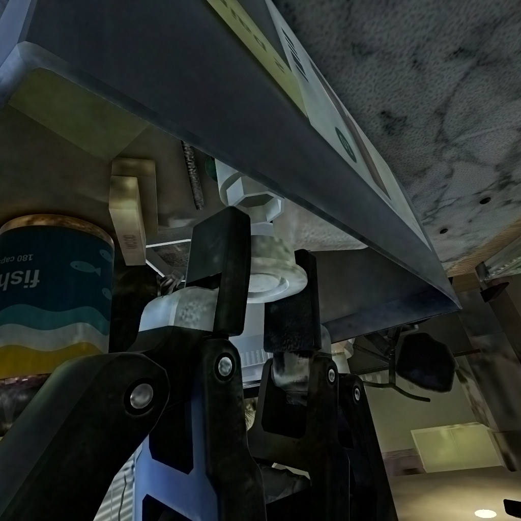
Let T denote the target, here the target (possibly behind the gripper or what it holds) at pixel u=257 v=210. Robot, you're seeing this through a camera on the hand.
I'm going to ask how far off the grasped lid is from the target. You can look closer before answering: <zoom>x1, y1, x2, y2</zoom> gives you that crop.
<zoom>170, 150, 330, 310</zoom>
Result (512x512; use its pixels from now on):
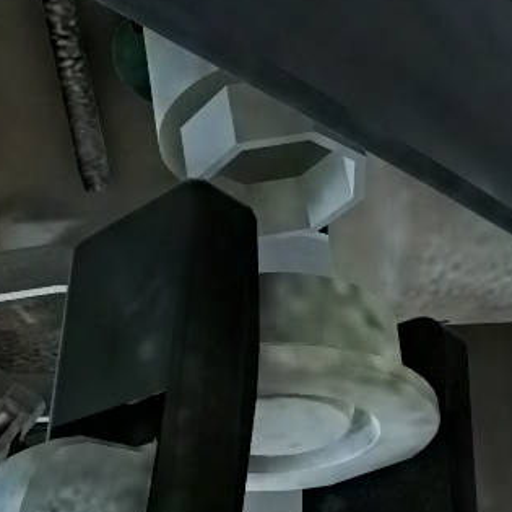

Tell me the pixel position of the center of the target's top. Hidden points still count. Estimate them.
(279, 192)

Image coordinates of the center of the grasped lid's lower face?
(272, 338)

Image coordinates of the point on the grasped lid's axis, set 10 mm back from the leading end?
(276, 419)

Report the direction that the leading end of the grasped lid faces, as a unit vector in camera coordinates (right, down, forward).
[-0.05, -0.89, 0.46]

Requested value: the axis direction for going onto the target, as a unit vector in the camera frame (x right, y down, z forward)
[-0.17, -0.90, 0.41]

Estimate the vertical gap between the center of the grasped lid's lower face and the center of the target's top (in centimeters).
1.98 cm

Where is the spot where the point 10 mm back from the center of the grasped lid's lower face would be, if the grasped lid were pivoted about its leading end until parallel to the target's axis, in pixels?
(287, 419)

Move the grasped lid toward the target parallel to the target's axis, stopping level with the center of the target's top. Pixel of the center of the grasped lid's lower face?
(247, 194)

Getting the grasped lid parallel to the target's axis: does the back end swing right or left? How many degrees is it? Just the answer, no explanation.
right, 7°

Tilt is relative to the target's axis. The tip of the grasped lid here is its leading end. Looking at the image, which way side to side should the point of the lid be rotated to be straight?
Left

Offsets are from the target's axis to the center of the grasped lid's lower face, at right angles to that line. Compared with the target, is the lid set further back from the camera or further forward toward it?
Further forward

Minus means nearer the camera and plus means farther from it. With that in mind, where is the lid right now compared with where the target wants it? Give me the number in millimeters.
-0.9 mm

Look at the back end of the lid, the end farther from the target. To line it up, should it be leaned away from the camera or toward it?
Away

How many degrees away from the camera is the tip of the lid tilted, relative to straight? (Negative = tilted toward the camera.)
3°

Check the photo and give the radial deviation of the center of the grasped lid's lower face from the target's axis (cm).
0.41 cm
